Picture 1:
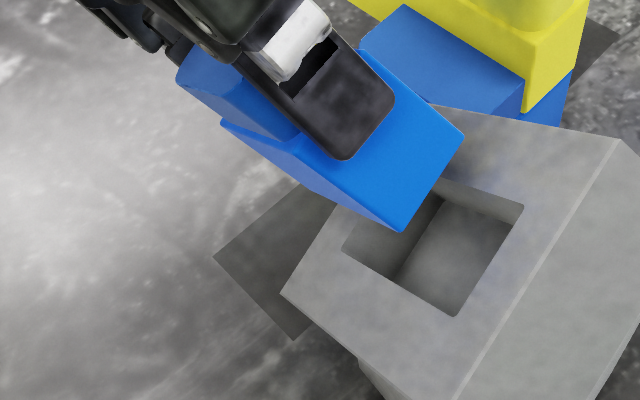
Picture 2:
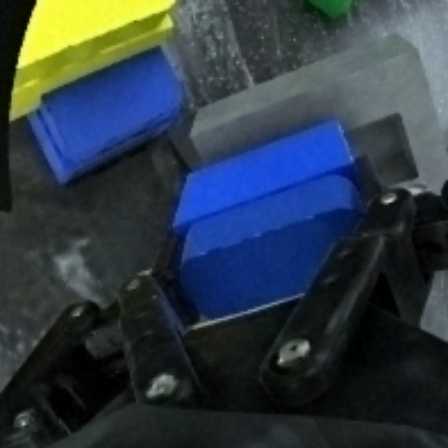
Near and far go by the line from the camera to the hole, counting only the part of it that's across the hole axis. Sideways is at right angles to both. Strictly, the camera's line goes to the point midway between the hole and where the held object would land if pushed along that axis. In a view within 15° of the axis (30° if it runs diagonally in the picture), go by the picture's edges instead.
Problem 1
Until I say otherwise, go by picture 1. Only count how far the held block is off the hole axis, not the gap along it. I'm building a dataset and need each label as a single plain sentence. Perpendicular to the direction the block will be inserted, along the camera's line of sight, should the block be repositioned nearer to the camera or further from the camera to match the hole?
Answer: It should be repositioned nearer to the camera.
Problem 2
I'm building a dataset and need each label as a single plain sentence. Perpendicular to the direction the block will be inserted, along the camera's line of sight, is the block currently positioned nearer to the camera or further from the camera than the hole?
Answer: It is positioned further from the camera.
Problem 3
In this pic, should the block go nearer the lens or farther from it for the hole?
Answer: Nearer
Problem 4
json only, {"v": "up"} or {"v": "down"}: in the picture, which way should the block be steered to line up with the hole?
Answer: {"v": "down"}
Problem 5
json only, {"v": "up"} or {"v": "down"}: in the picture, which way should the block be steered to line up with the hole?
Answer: {"v": "down"}
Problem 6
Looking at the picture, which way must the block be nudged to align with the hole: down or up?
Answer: Down
